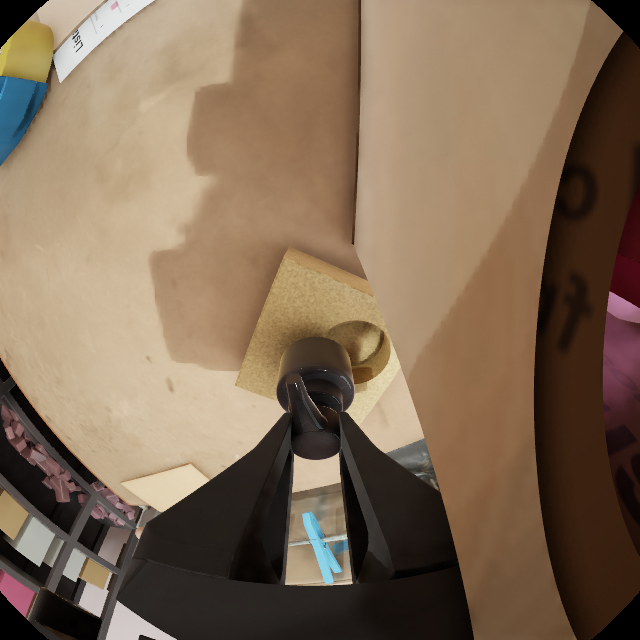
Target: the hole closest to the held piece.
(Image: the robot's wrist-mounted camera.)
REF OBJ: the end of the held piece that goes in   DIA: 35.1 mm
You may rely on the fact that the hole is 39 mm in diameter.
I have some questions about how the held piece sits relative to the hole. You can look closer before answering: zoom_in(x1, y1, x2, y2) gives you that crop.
zoom_in(210, 250, 430, 470)
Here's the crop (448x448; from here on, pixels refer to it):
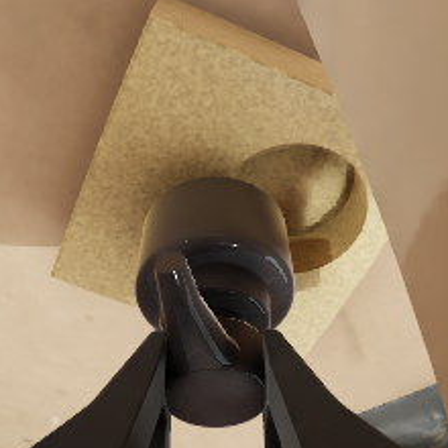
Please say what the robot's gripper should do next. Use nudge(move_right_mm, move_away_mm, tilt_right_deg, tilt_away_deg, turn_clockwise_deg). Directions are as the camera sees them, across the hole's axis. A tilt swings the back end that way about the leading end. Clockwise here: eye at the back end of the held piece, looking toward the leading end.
nudge(19.9, -1.0, -1, -4, 0)
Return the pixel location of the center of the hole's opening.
(292, 213)
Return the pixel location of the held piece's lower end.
(214, 236)
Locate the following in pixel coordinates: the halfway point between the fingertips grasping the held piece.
(215, 353)
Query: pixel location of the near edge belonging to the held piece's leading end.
(207, 176)
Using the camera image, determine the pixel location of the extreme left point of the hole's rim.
(215, 219)
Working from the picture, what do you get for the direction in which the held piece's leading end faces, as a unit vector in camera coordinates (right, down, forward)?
[-0.02, -0.49, 0.87]
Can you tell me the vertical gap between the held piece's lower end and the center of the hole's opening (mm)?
6.4 mm
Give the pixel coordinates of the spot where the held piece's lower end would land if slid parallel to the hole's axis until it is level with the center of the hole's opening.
(215, 222)
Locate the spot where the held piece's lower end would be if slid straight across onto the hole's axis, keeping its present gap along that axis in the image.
(295, 226)
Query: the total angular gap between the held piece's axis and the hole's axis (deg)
4 deg
